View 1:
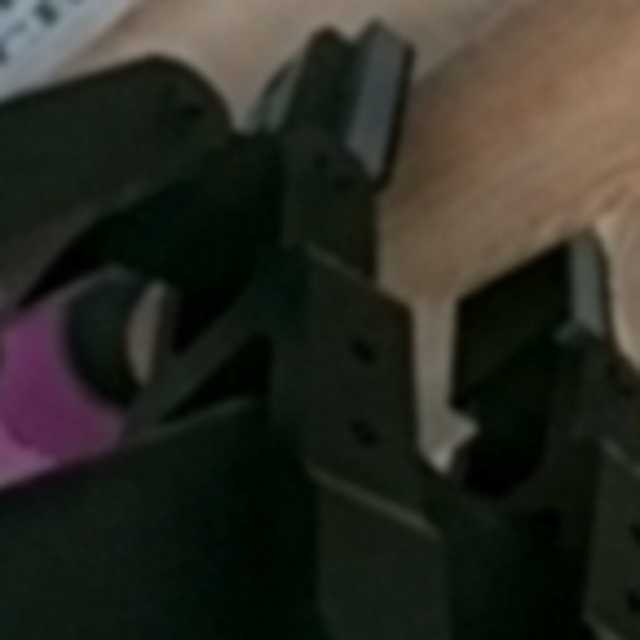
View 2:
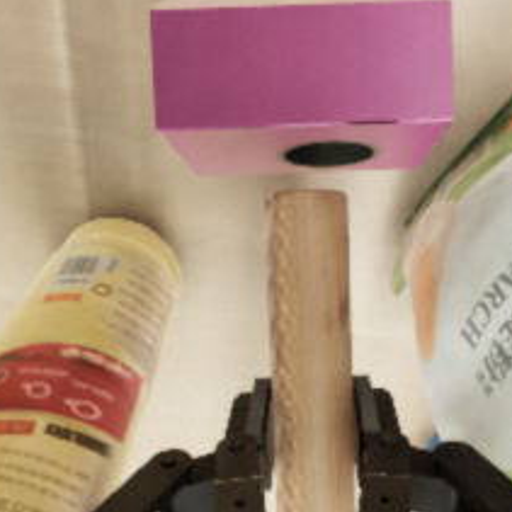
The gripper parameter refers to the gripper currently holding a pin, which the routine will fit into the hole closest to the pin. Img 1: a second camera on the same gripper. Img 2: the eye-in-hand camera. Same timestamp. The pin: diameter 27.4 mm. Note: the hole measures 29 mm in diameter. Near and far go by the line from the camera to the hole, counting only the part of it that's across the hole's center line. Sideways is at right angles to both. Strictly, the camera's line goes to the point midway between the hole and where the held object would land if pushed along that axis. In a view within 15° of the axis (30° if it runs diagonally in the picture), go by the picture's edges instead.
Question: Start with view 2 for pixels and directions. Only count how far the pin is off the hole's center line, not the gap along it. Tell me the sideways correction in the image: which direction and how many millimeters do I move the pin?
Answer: Right, 7.9 mm
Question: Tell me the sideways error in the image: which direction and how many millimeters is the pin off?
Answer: Left, 7.9 mm
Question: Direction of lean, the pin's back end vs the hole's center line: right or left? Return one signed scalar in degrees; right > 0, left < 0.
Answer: 0
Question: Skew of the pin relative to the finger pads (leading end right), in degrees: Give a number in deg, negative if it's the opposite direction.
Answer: 0
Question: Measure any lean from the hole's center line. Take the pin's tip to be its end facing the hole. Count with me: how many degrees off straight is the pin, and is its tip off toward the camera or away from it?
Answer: 4 degrees, toward the camera.
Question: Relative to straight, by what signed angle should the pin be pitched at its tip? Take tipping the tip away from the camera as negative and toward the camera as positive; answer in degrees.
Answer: -4°
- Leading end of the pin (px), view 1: x=194, y=350
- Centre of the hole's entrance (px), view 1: x=137, y=338
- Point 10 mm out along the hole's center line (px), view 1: x=157, y=326
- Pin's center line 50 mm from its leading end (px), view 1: x=339, y=257
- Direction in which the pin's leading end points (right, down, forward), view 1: [-0.51, 0.44, 0.74]
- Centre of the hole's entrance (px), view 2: x=328, y=155
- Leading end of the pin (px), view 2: x=305, y=194
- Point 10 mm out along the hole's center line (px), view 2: x=329, y=186
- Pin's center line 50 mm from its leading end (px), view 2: x=310, y=348
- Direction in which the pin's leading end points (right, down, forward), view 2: [-0.03, -0.99, -0.14]
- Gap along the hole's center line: 12.4 mm
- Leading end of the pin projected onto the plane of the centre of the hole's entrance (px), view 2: x=304, y=155
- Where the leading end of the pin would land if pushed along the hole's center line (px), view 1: x=169, y=364
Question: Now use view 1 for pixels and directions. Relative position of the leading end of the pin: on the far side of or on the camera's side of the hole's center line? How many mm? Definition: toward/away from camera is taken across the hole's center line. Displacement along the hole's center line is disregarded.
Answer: Far side, 3.0 mm
